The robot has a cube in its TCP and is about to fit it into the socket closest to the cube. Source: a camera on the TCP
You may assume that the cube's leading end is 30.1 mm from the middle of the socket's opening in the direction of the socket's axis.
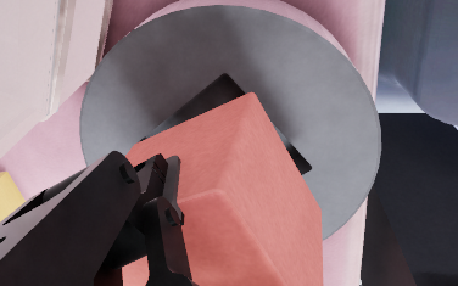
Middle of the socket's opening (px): (218, 158)
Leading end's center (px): (223, 176)
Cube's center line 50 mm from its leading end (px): (197, 251)
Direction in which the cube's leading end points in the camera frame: [0.30, -0.47, 0.83]
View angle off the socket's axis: 33°
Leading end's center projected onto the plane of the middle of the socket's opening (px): (228, 145)
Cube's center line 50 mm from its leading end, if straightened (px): (211, 252)
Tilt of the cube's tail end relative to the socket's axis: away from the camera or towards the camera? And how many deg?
Away, 1°
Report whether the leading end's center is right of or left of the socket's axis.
Right
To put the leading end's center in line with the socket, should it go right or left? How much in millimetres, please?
Left, 4.4 mm
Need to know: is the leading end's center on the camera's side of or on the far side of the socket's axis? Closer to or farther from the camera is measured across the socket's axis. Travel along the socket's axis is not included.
Camera's side
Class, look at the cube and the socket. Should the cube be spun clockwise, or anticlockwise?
anticlockwise
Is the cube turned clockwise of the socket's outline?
Yes.
